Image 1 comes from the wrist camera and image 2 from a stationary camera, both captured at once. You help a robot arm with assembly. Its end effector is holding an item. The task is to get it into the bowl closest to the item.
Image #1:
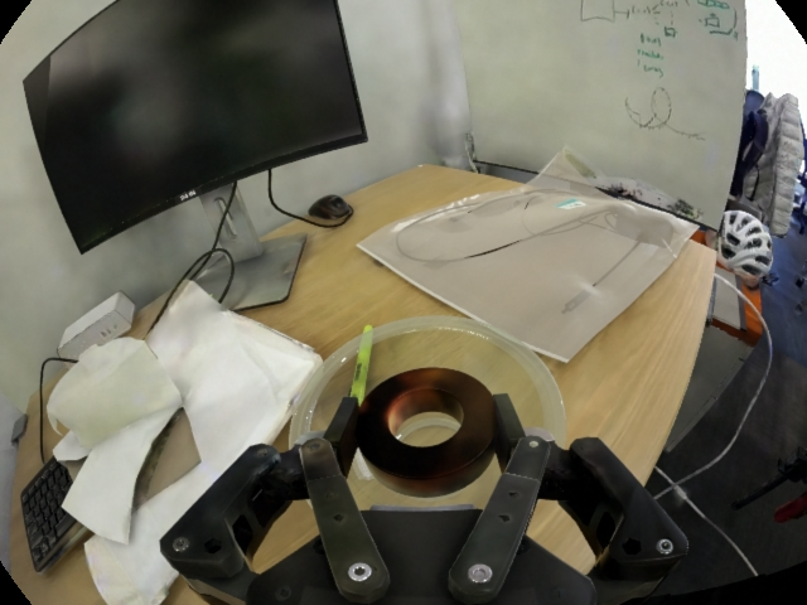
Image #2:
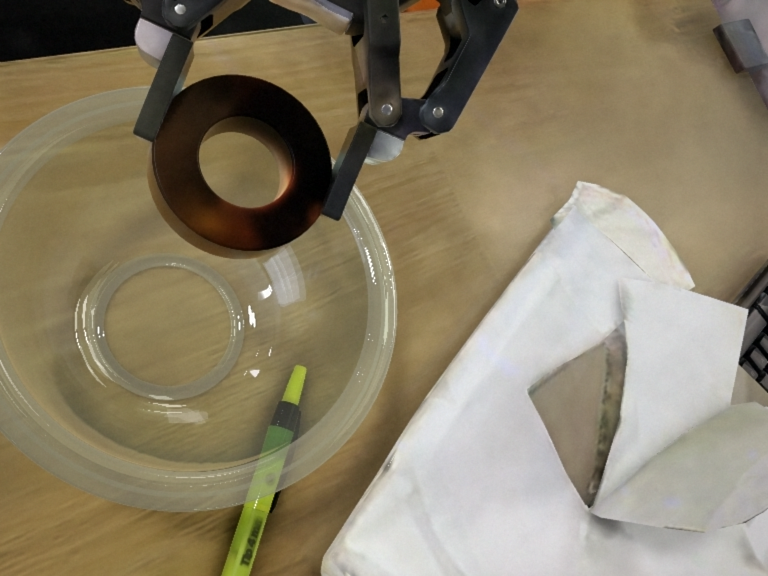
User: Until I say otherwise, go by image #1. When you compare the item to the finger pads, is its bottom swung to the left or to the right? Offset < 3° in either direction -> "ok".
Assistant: Right
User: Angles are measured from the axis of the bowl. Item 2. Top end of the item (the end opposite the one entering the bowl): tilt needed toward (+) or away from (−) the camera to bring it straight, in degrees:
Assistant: 9.1°
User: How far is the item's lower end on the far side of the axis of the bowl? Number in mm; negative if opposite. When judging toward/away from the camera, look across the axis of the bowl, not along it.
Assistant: -33.7
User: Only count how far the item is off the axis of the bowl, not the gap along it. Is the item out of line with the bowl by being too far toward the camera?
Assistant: Yes
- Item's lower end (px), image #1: (429, 438)
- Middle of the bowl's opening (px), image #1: (425, 412)
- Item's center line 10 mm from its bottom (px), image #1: (427, 426)
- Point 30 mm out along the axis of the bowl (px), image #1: (418, 384)
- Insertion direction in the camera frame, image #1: [0.16, 0.76, 0.63]
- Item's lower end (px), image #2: (236, 175)
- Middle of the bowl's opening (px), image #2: (202, 278)
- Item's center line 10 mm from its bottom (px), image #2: (242, 168)
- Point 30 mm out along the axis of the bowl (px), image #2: (220, 254)
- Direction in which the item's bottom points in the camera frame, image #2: [-0.42, 0.13, 0.90]
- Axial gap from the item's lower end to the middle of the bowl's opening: 29.2 mm
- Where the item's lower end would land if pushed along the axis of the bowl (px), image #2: (217, 204)
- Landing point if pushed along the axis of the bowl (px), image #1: (434, 461)
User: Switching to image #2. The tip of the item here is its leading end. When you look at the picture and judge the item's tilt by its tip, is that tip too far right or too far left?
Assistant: The tip is too far right.
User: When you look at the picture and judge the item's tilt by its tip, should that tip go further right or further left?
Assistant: The tip should go further left.
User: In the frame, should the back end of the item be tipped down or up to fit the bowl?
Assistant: up
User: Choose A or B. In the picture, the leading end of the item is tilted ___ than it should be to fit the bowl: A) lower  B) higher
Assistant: B
